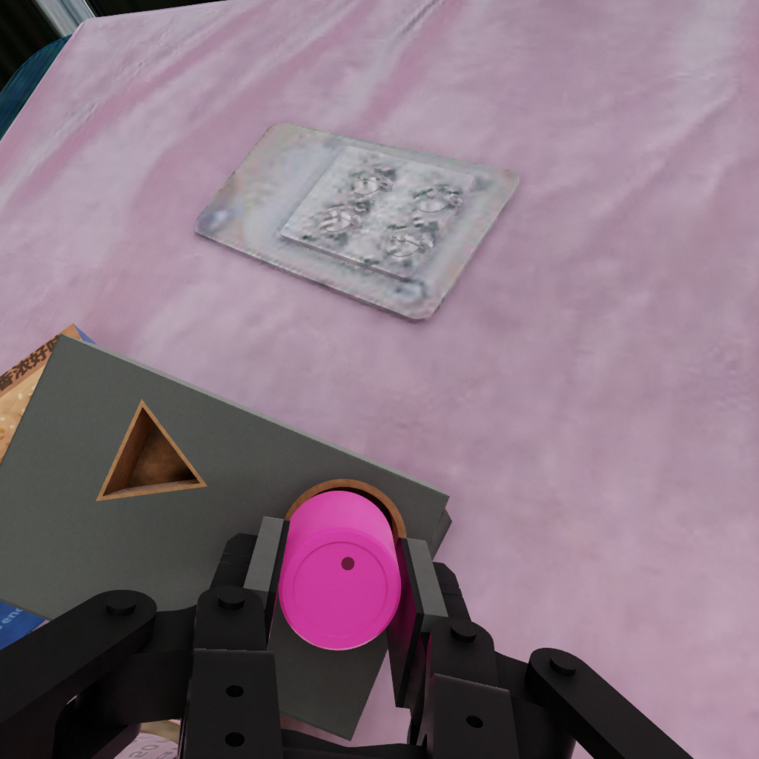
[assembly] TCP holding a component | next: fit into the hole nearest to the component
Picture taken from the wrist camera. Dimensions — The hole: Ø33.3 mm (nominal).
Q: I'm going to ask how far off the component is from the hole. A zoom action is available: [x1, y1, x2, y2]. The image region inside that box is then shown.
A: [220, 390, 450, 620]
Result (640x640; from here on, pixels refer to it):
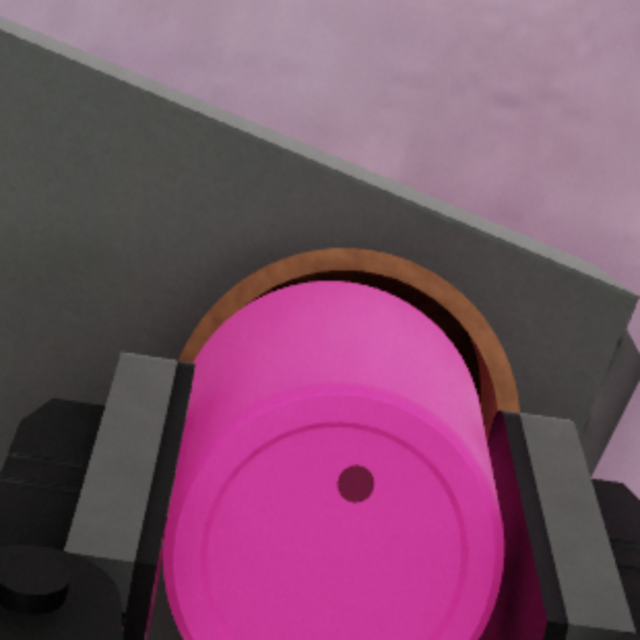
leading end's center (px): [328, 432]
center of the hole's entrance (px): [344, 424]
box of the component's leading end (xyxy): [174, 280, 480, 584]
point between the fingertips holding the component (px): [329, 517]
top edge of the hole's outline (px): [344, 268]
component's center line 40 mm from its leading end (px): [343, 538]
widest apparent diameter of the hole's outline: 311 px
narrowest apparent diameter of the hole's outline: 307 px
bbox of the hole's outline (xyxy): [188, 270, 497, 579]
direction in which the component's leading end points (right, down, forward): [-0.09, 0.03, 1.00]
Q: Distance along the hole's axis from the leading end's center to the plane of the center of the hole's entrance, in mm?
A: Unclear from nearly end-on: about 1 to 22 mm. A look from the side would settle it.
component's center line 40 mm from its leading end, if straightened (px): [330, 523]
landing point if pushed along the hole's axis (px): [328, 422]
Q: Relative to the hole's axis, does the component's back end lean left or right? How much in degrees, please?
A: right, 2°
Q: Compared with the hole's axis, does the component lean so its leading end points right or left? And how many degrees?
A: left, 2°
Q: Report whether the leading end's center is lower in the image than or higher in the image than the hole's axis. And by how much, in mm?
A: 0 mm
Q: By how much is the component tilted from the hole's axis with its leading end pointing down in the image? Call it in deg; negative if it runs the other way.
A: -2
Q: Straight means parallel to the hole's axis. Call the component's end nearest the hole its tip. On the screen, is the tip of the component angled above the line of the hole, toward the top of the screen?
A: Yes
